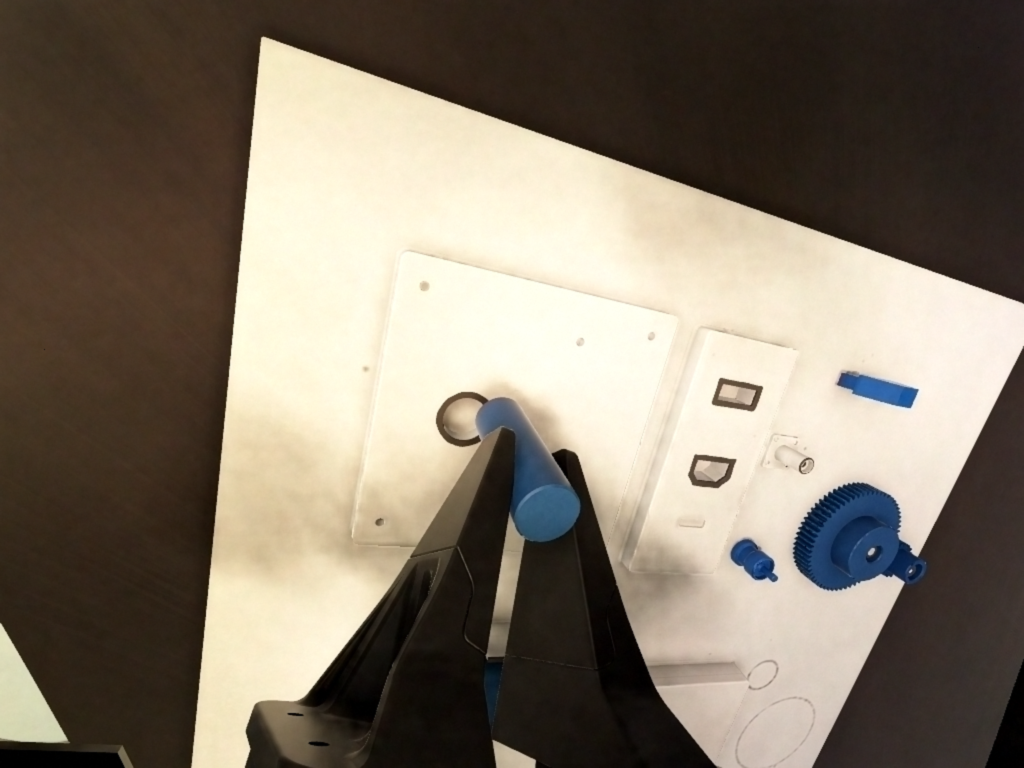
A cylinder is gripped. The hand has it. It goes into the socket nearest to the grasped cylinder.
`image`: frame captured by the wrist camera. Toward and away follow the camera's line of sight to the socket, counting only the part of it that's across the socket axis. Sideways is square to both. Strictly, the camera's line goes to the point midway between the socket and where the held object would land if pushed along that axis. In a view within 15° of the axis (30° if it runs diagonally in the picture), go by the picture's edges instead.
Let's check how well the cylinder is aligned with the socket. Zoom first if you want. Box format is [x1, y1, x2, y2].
[390, 310, 630, 550]
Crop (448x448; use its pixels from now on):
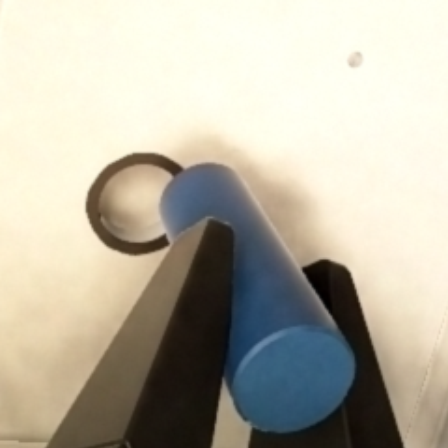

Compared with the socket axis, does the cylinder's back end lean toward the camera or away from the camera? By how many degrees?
Away, 5 degrees

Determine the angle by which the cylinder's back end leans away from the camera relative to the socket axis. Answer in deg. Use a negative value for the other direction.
5

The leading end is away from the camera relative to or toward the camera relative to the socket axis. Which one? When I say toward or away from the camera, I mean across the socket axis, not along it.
Toward

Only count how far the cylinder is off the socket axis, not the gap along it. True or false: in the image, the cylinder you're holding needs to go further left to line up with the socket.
True
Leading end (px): x=204, y=203
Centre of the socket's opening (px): x=141, y=204
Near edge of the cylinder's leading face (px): x=184, y=167
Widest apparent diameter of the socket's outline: 86 px
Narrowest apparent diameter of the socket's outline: 78 px
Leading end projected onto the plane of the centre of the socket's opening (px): x=176, y=161
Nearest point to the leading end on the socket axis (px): x=164, y=254
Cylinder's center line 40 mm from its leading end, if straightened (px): x=275, y=312
